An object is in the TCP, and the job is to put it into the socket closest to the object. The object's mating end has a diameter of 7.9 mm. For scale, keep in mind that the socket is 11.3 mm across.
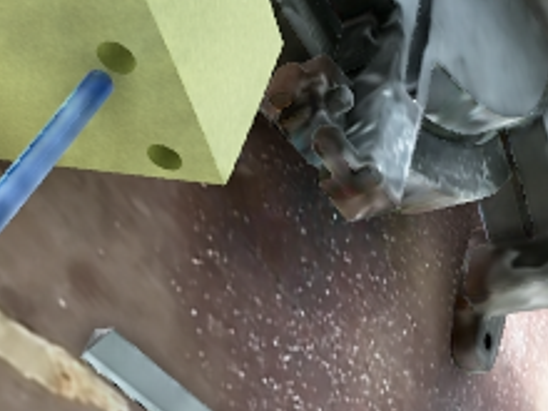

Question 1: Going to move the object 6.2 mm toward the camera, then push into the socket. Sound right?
No. Swing the object's back end 7 deg right and 2 deg toward the camera, pivoting on its leading end. Then make that move, and guide it straight in.
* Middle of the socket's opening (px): (116,57)
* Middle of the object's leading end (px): (103,78)
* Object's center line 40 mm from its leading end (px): (14,188)
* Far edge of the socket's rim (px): (109,69)
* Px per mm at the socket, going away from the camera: 2.4
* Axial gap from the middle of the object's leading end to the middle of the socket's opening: 3.2 mm
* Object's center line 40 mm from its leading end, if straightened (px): (32,197)
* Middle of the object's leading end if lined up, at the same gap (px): (111,66)
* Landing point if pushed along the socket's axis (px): (108,70)
